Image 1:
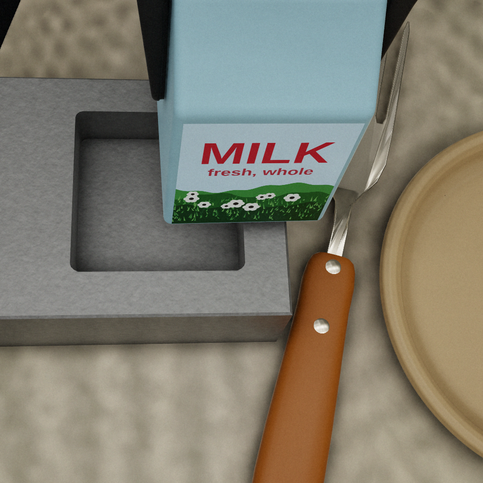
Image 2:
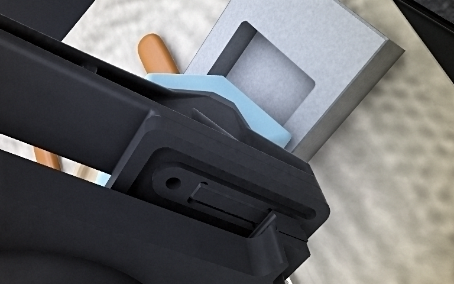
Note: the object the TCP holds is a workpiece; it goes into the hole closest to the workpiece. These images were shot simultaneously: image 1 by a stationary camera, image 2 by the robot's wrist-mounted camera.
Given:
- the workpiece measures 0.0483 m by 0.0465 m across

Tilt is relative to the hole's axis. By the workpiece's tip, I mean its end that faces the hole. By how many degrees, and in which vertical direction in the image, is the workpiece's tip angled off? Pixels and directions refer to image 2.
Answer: 4° up
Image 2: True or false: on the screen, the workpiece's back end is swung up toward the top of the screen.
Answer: False
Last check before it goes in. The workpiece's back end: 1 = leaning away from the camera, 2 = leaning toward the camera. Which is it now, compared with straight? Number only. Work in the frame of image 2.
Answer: 2
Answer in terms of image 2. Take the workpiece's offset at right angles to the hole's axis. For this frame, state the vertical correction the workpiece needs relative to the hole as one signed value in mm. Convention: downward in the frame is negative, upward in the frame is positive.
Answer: +25.0 mm
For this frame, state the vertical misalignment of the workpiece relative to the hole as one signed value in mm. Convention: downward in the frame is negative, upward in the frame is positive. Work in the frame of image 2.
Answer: -25.0 mm
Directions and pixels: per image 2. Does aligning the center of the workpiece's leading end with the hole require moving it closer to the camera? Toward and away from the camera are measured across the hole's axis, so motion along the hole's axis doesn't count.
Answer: yes
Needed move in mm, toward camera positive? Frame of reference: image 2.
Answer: 6.6 mm
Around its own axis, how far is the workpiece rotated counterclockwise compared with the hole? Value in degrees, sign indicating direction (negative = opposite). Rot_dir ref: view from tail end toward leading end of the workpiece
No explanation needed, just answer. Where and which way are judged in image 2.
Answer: 2
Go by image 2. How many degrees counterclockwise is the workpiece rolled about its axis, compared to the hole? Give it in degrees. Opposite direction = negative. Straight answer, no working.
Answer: 2
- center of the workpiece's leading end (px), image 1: (237, 152)
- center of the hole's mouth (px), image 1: (158, 188)
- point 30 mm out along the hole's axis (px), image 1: (158, 140)
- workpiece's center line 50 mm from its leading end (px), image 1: (263, 44)
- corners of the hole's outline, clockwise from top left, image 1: (75, 110), (238, 113), (245, 270), (69, 271)
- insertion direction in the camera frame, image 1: [-0.10, 0.35, 0.93]
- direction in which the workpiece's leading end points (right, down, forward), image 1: [-0.13, 0.42, 0.90]
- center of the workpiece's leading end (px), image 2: (232, 140)
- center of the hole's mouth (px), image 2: (248, 90)
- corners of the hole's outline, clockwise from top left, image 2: (244, 18), (317, 83), (253, 162), (191, 96)
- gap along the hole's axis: 3.0 mm
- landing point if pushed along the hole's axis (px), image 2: (235, 140)
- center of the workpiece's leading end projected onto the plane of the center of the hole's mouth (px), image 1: (236, 157)
